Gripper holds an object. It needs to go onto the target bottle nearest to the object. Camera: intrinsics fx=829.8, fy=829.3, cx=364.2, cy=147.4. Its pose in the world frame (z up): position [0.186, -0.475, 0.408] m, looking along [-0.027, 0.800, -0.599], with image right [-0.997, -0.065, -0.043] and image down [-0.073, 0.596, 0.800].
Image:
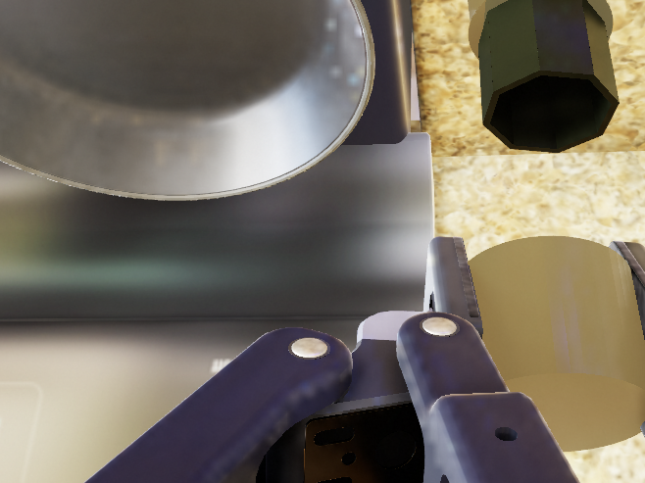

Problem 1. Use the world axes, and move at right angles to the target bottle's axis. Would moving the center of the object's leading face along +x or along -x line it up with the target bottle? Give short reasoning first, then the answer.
Move right ≈ 4.7 mm, along [-0.96, -0.29, 0.00]
Move to the far side ≈ -9.7 mm, along [-0.29, 0.96, 0.00]
x: 4.7 × -0.96 + -9.7 × -0.29 = -1.7 mm
Answer: -x
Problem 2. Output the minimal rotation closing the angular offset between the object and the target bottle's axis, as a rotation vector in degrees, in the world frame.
[-4, 0, 0]
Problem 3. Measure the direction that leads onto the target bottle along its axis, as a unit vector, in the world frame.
[0.00, 0.00, -1.00]
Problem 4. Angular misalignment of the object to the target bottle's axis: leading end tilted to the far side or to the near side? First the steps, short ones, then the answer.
If it were straight, the object would be seen about 63° from end-on
It's seen about 59° from end-on
Its back end leans 63 - 59 = 4° to the near side, so its leading end points to the far side
Answer: far side
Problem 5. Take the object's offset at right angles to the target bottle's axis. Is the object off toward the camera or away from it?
away
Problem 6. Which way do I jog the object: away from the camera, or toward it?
toward
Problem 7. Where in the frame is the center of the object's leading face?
(542, 282)
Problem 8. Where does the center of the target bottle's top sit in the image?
(549, 114)
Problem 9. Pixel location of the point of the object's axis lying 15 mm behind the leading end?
(550, 357)
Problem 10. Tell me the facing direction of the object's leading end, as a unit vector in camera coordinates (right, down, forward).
[0.04, -0.76, 0.65]
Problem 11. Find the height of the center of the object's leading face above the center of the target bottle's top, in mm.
31.8
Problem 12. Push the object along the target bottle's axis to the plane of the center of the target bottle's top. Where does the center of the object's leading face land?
(529, 145)
